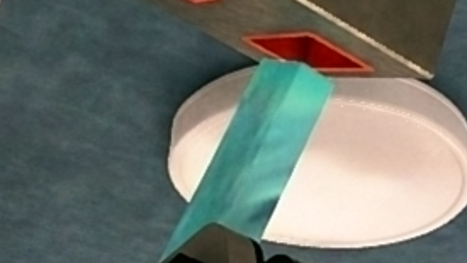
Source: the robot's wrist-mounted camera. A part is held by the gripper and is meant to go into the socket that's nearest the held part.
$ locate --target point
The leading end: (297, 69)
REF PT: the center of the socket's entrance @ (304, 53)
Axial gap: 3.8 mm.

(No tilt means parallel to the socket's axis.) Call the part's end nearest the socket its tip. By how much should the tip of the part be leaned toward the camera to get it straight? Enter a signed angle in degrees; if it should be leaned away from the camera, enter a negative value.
-2.7°
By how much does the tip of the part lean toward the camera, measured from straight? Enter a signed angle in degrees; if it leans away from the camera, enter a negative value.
2.7°
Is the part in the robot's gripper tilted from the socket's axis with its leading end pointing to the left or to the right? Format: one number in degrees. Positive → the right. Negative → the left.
6.2
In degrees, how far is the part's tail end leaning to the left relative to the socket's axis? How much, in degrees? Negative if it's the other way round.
6.2
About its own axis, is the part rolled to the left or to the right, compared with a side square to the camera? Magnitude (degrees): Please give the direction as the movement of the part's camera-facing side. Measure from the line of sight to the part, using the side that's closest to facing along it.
right, 27.6 deg
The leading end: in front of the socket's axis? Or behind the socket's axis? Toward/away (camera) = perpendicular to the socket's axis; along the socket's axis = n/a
in front
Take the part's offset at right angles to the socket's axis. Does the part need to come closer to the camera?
No.
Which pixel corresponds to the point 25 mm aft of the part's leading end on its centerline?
(230, 205)
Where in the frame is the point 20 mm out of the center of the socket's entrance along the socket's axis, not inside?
(265, 162)
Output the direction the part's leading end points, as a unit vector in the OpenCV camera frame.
[0.46, -0.84, 0.28]
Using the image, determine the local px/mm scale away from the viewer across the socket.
1.4
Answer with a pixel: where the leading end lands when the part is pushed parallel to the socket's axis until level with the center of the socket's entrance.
(305, 49)
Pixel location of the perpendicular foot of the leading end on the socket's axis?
(297, 73)
